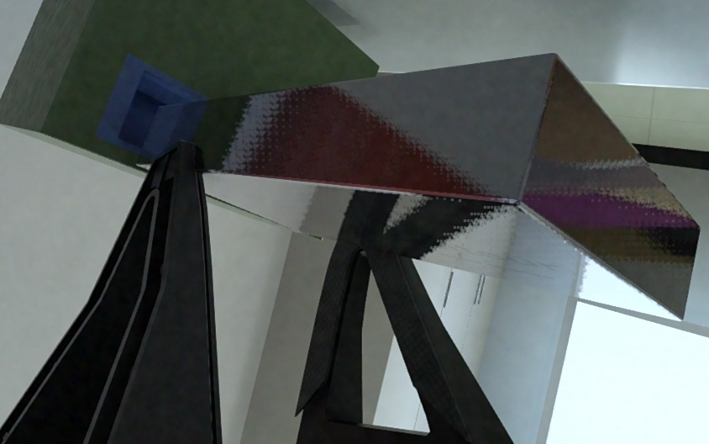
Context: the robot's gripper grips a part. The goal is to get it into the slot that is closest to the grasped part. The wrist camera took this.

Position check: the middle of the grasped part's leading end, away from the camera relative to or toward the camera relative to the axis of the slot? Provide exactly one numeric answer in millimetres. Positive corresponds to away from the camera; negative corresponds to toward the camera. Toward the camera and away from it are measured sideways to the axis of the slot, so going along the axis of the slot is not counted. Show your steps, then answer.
Leading end at (237, 176), slot at (222, 147)
Gap along the axis ≈ 4.8 mm
Pushed straight in, it lands at (227, 173)
Its miss has a component of 10.3 px away from the camera
Scale that way ≈ 2.76 px/mm
Offset = 10.3 / 2.76 = 3.7 mm
=> 3.7

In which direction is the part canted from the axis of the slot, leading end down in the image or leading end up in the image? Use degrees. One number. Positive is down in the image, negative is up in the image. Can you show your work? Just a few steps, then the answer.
Leading end at (237, 176)
50 mm back along its center line: (359, 189)
If it were straight, that would be at (374, 206)
The difference has a component of 14.6 px up in the image
At about 4.61 px/mm, that's 14.6 / 4.61 = 3.2 mm
Its back end leans asin(3.2 / 50) = 4° that way, so its leading end points down in the image
=> 4

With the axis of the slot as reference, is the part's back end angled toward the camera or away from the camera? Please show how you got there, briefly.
Leading end at (237, 176)
50 mm back along its center line: (359, 189)
If it were straight, that would be at (374, 206)
The difference has a component of 16.8 px toward the camera
At about 2.81 px/mm, that's 16.8 / 2.81 = 6.0 mm
Its back end leans asin(6.0 / 50) = 7° that way, so its leading end points away from the camera
=> Toward

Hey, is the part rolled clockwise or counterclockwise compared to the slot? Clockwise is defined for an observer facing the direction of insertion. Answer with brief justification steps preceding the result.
Across its leading end, its midline runs from (227, 202) to (246, 150)
Matched to the slot, that would run from (228, 203) to (246, 149)
So it's rolled about 2° clockwise
=> Clockwise
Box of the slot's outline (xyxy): [117, 69, 299, 207]
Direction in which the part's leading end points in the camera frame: [-0.61, -0.06, 0.79]
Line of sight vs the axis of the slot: 36°
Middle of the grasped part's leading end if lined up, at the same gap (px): (232, 149)
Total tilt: 8°
